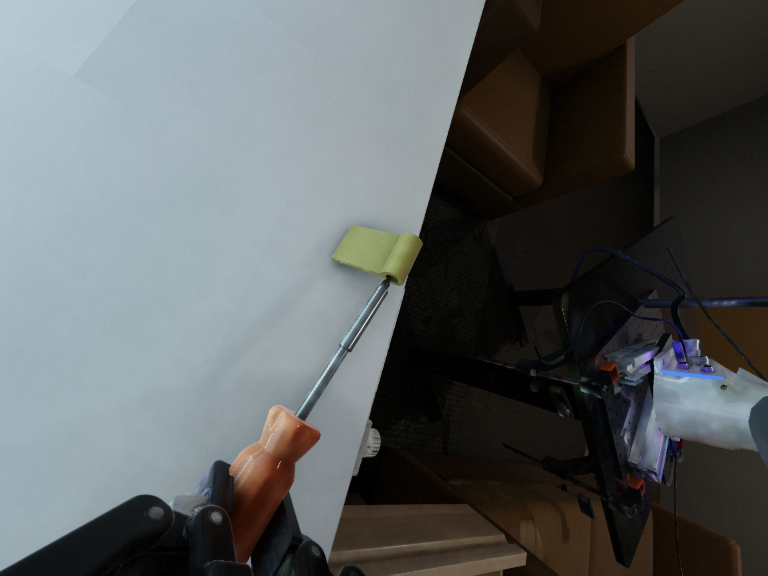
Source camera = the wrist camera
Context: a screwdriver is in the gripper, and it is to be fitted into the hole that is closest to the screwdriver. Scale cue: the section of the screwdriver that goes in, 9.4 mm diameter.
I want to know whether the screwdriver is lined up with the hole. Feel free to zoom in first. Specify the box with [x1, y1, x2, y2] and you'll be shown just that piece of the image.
[320, 240, 420, 340]
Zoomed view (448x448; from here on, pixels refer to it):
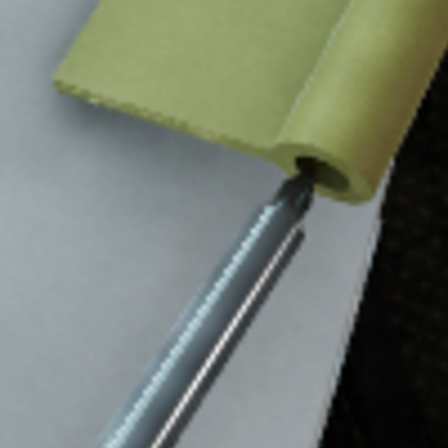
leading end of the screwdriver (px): (313, 169)
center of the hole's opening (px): (322, 173)
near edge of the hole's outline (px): (328, 163)
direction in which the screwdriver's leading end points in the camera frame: [0.48, -0.75, 0.45]
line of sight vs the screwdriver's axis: 61°
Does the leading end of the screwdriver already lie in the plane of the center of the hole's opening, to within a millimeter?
yes
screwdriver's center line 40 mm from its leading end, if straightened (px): (198, 392)
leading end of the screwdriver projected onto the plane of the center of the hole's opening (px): (313, 168)
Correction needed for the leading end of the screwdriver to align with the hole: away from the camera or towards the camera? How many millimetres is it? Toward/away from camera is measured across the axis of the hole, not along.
0 mm
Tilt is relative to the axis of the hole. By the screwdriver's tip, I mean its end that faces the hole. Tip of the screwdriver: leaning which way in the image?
Right
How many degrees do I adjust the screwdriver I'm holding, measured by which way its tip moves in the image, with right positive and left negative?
-5°
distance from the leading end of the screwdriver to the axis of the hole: 2 mm
